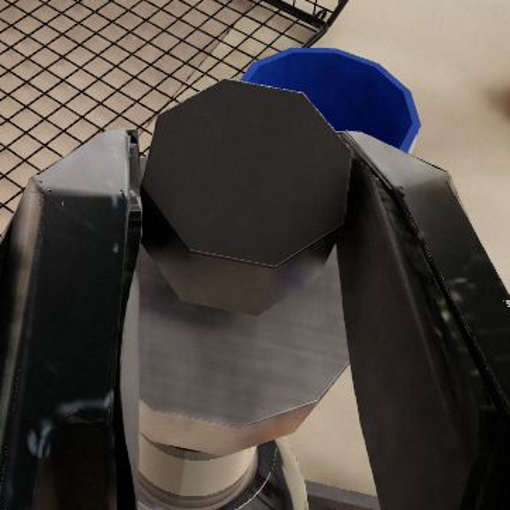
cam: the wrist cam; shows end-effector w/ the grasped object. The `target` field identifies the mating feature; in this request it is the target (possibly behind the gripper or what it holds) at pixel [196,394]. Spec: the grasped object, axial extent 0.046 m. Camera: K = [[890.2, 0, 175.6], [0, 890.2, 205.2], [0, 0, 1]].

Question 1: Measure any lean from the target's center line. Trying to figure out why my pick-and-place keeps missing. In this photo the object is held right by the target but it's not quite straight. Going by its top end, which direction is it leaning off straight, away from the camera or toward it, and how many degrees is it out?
Toward the camera, 15°
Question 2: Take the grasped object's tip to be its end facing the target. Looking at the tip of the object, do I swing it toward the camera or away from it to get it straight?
Toward
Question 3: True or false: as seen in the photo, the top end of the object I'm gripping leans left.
False
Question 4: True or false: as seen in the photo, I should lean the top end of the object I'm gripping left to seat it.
True
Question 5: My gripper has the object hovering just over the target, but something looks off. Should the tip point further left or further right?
Further right.
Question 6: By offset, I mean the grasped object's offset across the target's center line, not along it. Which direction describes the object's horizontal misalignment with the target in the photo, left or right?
Right
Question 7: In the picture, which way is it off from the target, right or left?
right
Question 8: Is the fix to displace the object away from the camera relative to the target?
Yes
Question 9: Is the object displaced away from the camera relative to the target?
No
